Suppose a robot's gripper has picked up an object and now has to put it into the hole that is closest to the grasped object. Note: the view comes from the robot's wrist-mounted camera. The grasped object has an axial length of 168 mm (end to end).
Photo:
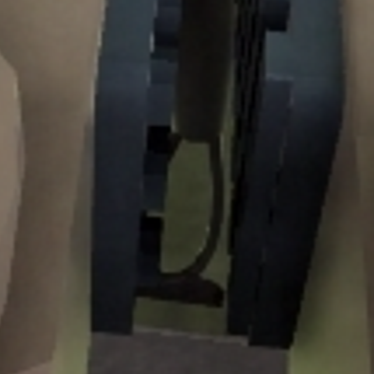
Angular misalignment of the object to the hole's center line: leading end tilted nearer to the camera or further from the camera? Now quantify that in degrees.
further, 3.2 degrees

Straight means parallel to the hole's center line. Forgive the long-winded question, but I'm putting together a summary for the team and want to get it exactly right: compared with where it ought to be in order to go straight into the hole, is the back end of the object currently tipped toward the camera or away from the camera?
Toward

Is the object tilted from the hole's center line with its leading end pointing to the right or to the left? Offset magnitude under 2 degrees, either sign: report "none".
none

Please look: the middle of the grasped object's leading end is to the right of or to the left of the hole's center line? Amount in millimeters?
left, 0.8 mm

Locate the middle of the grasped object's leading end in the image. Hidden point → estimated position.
(165, 282)

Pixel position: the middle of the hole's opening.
(172, 286)

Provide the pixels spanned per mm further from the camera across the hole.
7.4

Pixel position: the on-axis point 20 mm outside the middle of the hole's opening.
(196, 150)

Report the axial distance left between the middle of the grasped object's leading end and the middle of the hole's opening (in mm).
0.5 mm

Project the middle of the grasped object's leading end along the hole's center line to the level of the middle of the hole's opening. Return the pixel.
(165, 286)
